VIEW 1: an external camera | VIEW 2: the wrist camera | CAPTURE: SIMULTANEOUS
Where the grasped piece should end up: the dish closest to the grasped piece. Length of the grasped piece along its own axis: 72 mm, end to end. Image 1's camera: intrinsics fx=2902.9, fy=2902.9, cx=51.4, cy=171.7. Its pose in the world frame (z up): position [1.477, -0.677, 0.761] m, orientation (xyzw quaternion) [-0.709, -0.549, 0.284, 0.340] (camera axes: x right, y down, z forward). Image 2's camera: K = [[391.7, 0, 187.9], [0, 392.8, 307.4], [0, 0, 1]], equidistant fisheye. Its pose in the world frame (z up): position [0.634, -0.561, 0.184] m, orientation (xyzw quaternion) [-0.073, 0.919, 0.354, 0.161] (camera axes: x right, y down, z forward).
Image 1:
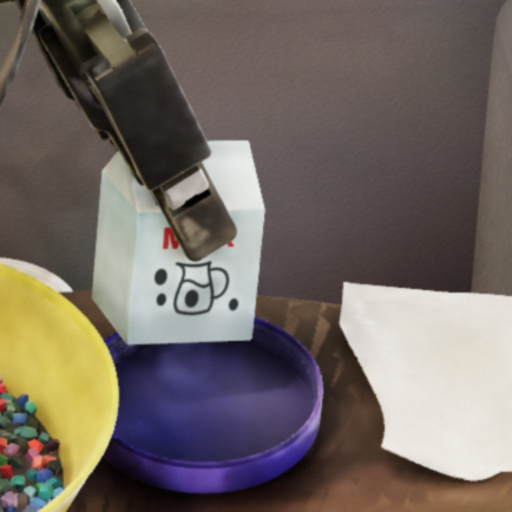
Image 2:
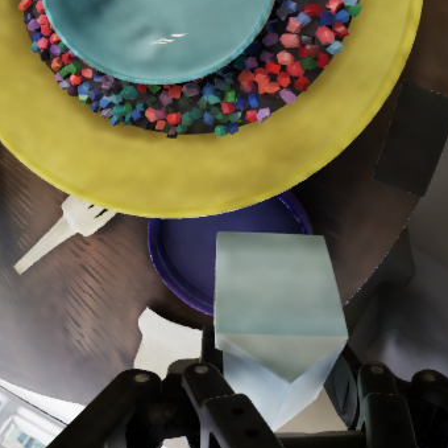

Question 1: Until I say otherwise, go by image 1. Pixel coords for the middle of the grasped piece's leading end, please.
(170, 320)
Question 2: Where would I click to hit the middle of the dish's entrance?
(202, 383)
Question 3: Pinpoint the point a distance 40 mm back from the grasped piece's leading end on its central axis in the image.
(178, 223)
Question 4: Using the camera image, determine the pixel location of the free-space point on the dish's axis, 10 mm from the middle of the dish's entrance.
(202, 363)
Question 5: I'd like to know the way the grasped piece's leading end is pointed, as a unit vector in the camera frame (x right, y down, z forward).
[-0.06, 0.94, 0.33]
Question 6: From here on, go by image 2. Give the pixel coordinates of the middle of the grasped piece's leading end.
(264, 271)
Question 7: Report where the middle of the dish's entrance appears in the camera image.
(225, 255)
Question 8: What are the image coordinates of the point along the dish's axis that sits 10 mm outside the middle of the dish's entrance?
(220, 265)
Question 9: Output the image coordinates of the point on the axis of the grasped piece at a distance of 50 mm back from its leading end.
(270, 362)
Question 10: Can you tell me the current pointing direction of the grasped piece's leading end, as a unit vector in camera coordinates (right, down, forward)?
[0.07, -0.78, 0.62]
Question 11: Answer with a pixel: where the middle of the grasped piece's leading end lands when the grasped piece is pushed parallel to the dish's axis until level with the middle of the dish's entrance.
(270, 256)
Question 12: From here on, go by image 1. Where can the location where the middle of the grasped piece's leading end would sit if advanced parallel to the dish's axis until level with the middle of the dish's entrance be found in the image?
(170, 347)
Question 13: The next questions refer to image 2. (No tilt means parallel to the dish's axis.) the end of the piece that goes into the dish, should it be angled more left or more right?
right
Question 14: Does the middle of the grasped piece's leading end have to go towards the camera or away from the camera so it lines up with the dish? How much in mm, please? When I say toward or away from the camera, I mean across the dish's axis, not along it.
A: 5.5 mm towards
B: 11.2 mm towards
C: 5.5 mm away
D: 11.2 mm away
D
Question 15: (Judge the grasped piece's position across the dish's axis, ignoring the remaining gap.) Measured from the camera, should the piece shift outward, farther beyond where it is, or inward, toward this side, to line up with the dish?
Outward
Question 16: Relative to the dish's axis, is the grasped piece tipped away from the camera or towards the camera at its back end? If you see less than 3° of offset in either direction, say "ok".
away
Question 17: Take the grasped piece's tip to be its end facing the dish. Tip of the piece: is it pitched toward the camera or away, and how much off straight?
Toward, 6°
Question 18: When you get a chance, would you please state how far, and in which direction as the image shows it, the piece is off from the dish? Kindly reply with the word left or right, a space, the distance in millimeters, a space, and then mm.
right 21.4 mm
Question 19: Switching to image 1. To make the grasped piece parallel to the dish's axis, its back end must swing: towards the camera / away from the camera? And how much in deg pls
towards, 18°
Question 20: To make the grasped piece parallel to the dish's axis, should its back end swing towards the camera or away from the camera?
towards
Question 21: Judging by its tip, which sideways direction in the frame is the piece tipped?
Left
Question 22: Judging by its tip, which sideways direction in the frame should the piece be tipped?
Right
